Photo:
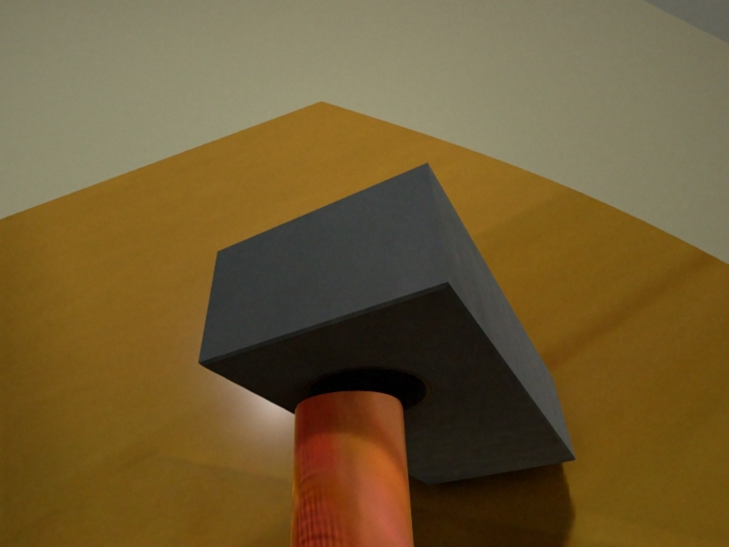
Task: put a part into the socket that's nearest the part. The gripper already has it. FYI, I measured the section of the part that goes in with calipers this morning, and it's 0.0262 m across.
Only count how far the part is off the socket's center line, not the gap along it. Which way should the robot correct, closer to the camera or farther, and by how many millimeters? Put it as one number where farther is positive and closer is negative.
-2.7 mm

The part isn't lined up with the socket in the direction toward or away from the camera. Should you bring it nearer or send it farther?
Nearer

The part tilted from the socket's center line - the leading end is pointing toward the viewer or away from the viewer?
Toward

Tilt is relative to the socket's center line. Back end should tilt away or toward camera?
toward

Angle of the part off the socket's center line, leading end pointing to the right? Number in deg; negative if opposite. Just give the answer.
-1
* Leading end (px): (348, 407)
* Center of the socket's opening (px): (367, 395)
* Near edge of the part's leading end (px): (347, 390)
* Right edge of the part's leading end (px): (402, 405)
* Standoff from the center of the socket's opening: 1.9 mm
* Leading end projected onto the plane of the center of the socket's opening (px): (348, 400)
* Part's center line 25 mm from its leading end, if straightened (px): (351, 520)
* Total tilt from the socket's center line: 5°
